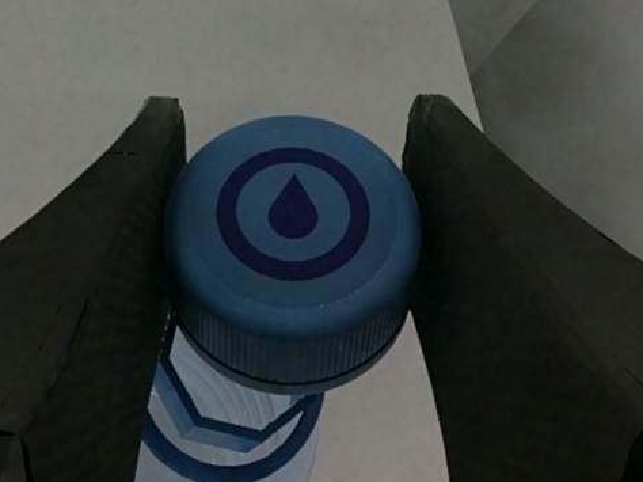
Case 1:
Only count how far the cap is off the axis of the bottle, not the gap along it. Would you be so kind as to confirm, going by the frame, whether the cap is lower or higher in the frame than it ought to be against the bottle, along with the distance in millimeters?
Higher, 3 mm
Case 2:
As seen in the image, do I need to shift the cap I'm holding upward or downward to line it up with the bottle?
downward
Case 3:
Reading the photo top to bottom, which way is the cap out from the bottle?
Toward the top
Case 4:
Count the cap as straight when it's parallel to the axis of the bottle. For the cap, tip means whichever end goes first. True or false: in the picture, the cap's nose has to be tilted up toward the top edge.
True
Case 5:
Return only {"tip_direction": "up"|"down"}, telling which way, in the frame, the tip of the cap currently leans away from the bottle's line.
{"tip_direction": "down"}
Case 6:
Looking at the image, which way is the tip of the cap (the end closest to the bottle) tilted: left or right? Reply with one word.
right
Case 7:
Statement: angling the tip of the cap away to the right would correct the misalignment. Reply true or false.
false
